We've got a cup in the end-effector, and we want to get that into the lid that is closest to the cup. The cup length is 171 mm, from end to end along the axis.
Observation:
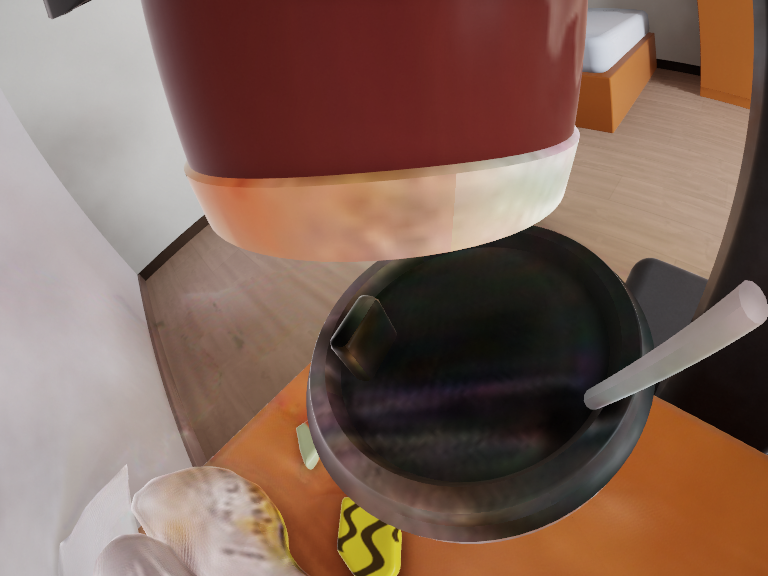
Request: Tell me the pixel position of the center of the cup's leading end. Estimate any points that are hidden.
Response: (383, 168)
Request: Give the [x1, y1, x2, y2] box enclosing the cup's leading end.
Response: [209, 129, 564, 268]
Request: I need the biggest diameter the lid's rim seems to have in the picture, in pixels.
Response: 300
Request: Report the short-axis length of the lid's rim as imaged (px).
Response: 248
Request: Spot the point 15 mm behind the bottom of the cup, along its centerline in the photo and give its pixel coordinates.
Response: (375, 87)
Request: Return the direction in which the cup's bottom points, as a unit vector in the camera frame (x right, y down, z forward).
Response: [0.08, 0.79, 0.61]
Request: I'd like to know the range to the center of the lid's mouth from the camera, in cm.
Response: 8.4 cm
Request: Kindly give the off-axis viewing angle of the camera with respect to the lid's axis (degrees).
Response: 37
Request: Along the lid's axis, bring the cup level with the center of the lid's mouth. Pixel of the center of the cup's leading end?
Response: (437, 304)
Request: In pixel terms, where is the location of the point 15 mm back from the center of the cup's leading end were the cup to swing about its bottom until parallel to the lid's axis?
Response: (351, 95)
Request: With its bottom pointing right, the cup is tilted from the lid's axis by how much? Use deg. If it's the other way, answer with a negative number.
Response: -16
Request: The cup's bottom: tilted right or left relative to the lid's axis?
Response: left
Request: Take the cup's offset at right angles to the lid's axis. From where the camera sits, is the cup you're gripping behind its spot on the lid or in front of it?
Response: Behind
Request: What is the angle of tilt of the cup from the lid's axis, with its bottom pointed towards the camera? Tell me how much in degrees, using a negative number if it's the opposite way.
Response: 5
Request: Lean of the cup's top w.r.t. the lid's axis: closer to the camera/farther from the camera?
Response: farther
